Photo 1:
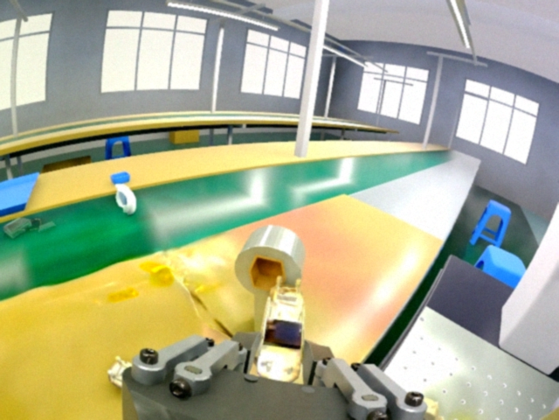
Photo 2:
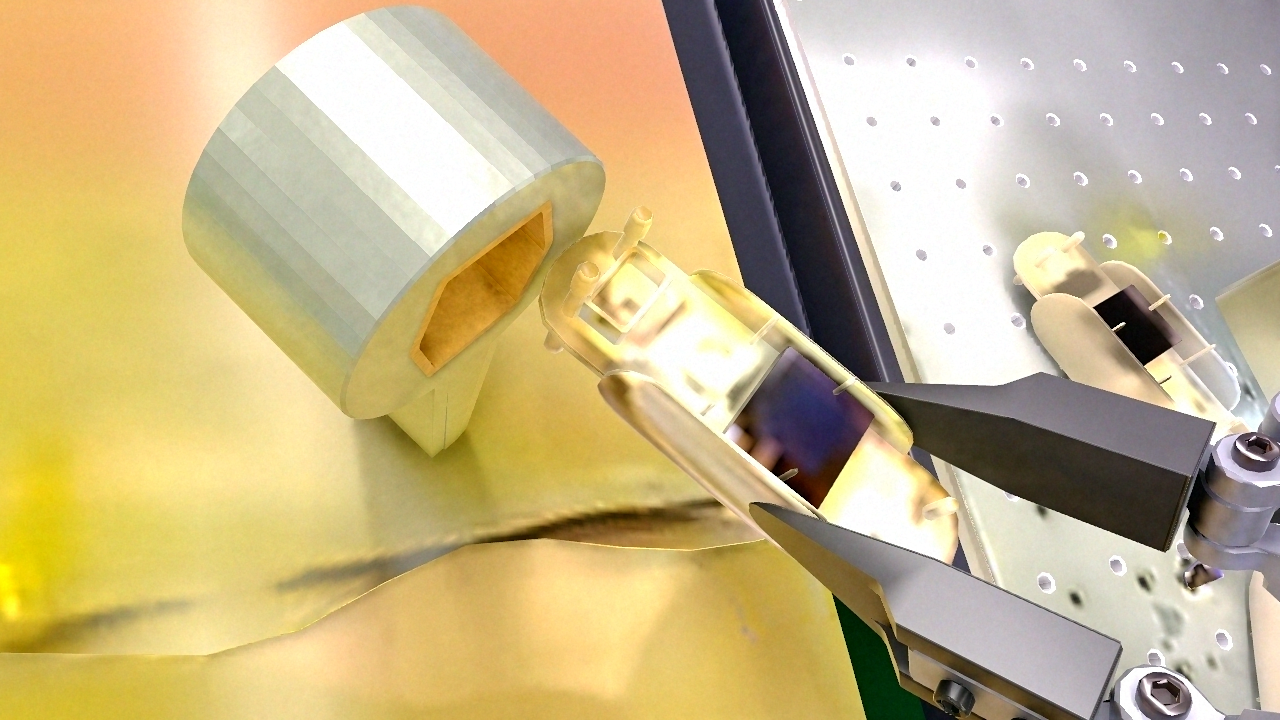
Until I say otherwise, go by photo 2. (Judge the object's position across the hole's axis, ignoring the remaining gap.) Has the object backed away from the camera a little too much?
Yes

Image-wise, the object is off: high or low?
High

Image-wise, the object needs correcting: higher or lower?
Lower

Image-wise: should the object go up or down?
Down

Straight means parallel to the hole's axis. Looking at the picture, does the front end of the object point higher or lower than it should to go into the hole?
lower

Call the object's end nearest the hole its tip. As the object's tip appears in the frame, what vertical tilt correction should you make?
Tip tilted up

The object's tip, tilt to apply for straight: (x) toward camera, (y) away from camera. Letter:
y

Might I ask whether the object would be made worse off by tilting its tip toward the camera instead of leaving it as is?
Yes

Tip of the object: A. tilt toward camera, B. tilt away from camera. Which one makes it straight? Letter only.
B
